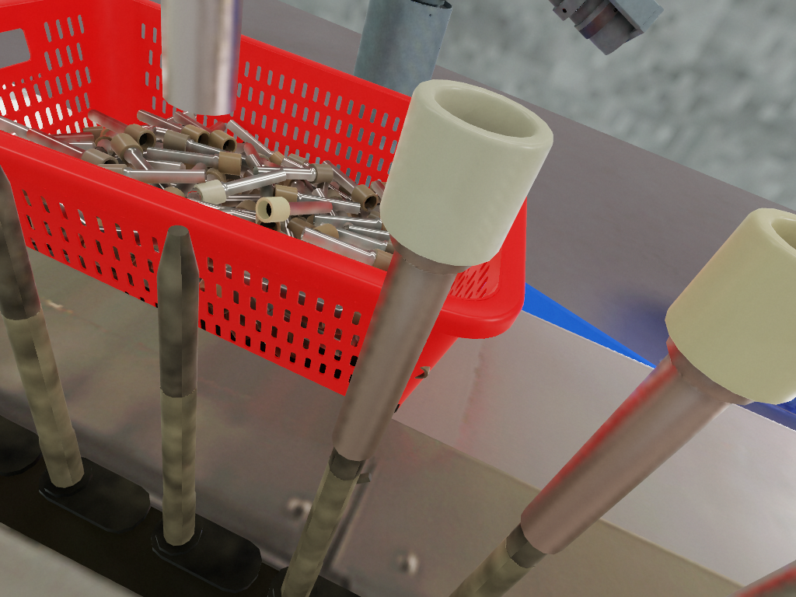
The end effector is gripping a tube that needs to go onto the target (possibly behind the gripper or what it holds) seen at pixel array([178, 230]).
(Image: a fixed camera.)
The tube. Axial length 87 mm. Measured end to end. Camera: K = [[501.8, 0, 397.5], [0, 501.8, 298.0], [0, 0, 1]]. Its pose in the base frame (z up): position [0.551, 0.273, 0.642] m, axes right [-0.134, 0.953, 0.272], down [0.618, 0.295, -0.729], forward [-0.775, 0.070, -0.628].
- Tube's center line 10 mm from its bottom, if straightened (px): (202, 41)
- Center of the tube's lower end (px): (200, 100)
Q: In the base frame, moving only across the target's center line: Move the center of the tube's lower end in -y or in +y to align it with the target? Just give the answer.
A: -y
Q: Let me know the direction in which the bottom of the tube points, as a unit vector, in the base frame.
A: [0.02, 0.01, -1.00]
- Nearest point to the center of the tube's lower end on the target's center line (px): (177, 95)
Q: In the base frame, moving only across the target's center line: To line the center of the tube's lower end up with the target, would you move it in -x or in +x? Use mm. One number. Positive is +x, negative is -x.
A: 1.0
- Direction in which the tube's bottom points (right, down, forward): [-0.27, 0.75, 0.61]
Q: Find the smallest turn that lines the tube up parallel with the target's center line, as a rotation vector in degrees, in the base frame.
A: [-1, 1, 0]
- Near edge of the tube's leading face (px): (200, 114)
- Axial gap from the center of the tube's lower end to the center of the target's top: 28.9 mm
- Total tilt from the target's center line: 1°
